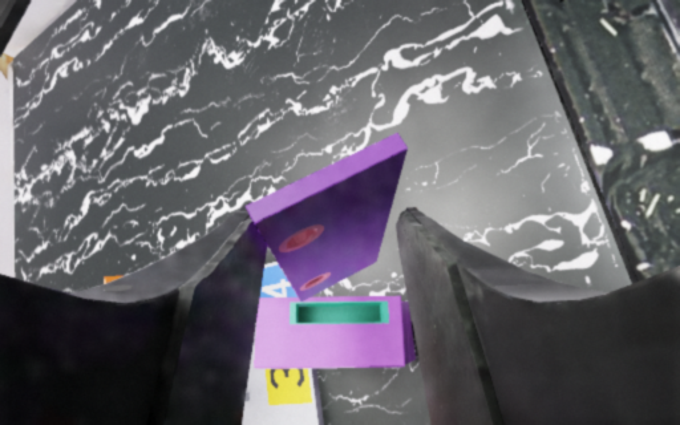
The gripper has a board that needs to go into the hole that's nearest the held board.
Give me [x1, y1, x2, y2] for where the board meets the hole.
[220, 130, 460, 370]
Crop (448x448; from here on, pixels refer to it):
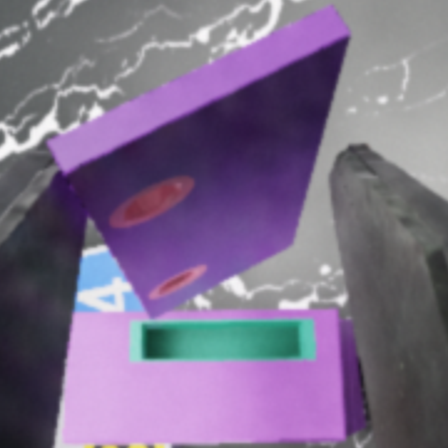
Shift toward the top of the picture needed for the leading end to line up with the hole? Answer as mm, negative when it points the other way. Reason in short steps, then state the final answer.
Leading end at (218, 273), hole at (222, 340)
Gap along the axis ≈ 35.0 mm
Pushed straight in, it lands at (220, 295)
Its miss has a component of 44.6 px toward the top of the picture
Scale that way ≈ 2.98 px/mm
Offset = 44.6 / 2.98 = 15.0 mm
Final answer: -15.0
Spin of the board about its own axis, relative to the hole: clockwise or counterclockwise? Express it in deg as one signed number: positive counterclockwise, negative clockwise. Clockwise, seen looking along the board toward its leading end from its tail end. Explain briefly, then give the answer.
Across its leading end, its midline runs from (146, 311) to (288, 237)
Matched to the hole, that would run from (138, 274) to (298, 272)
So it's rolled about 28° counterclockwise
Final answer: 28
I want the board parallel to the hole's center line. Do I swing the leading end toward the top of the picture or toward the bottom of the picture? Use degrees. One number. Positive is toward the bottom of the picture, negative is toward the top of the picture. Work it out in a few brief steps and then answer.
Leading end at (218, 273)
50 mm back along its center line: (214, 229)
If it were straight, that would be at (215, 230)
The difference has a component of 0.6 px toward the top of the picture
At about 4.0 px/mm, that's 0.6 / 4.0 = 0.2 mm
Its tail end leans asin(0.2 / 50) = 0° that way
Final answer: 0
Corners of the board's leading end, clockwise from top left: (142, 302), (283, 228), (293, 245), (151, 320)
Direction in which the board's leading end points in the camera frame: [0.01, 0.36, 0.93]
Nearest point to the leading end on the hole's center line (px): (221, 324)
